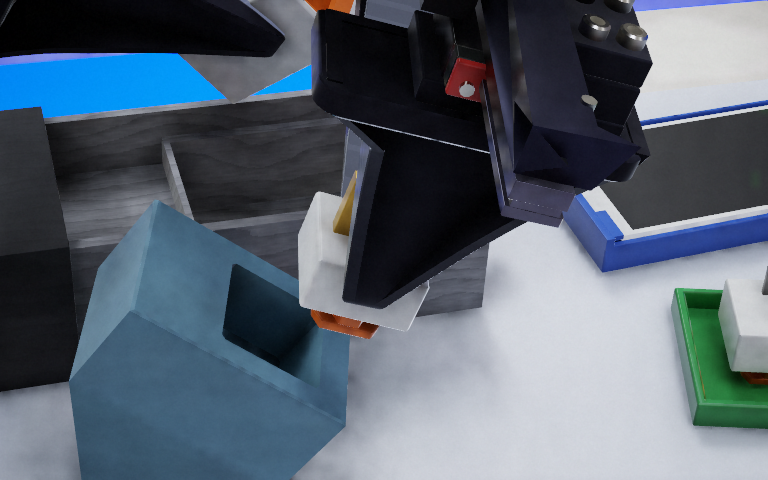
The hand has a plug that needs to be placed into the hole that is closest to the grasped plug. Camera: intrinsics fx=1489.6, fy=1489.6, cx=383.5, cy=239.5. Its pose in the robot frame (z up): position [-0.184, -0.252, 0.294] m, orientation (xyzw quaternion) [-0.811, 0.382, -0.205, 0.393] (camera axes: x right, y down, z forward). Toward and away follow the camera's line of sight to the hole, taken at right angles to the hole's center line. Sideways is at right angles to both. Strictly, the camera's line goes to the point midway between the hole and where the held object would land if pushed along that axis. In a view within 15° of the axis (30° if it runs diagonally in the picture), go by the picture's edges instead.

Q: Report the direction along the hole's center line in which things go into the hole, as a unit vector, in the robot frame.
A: [-0.34, 0.46, -0.82]

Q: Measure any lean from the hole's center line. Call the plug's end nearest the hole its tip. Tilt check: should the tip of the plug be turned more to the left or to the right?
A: left

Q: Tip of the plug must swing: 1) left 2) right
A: 1

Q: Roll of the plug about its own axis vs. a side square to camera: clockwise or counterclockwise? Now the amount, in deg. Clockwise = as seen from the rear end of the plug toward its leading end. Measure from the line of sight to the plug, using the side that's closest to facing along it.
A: 18° counterclockwise

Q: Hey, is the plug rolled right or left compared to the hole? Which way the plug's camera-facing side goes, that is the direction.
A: Right

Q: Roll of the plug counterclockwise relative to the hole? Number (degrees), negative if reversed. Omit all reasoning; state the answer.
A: +4

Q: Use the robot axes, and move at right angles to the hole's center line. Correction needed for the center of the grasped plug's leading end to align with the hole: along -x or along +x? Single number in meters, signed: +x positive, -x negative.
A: -0.0040

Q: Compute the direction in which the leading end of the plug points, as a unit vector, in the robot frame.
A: [-0.20, 0.25, -0.95]

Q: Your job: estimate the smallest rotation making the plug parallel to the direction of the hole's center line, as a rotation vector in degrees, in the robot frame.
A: [14, 9, 0]
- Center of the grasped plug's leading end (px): (341, 304)
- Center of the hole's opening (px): (275, 324)
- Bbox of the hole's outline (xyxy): [221, 261, 324, 389]
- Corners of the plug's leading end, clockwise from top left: (308, 266), (371, 282), (376, 343), (310, 327)
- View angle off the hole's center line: 55°
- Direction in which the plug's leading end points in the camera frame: [-0.35, 0.75, 0.57]
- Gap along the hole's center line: 0.0151 m
